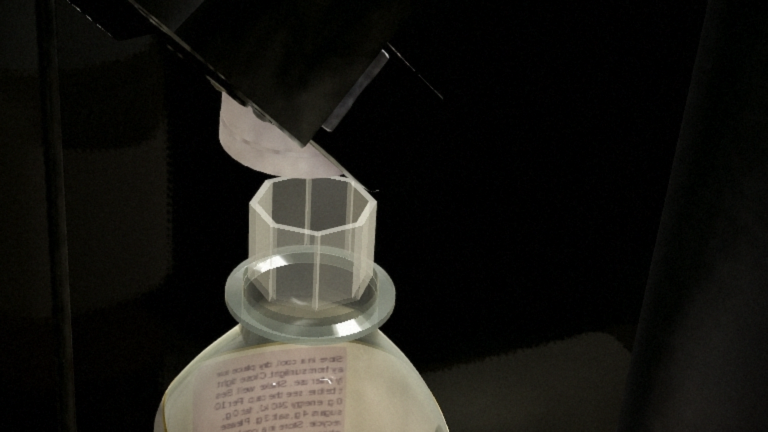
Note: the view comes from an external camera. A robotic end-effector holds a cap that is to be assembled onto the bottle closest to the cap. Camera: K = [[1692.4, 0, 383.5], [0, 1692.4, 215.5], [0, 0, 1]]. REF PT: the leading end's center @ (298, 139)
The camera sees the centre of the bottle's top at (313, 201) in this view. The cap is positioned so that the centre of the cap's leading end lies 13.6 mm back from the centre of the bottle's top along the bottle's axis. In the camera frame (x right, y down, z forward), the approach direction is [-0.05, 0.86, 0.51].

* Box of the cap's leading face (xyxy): [219, 103, 377, 179]
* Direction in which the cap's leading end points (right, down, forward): [-0.09, 0.86, 0.51]
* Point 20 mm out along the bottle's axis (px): (316, 107)
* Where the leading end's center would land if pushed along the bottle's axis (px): (297, 203)
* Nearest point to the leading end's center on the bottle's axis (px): (315, 138)

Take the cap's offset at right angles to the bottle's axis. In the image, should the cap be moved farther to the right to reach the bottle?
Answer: Yes

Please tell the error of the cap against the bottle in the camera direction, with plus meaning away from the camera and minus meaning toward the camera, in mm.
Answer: -0.9 mm

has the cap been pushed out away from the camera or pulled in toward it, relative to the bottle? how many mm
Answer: pulled in toward the camera, 0.9 mm

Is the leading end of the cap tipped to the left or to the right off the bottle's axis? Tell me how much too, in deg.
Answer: Left, 2°

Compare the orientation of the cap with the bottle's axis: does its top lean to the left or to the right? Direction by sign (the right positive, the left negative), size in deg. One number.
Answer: 2
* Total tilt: 2°
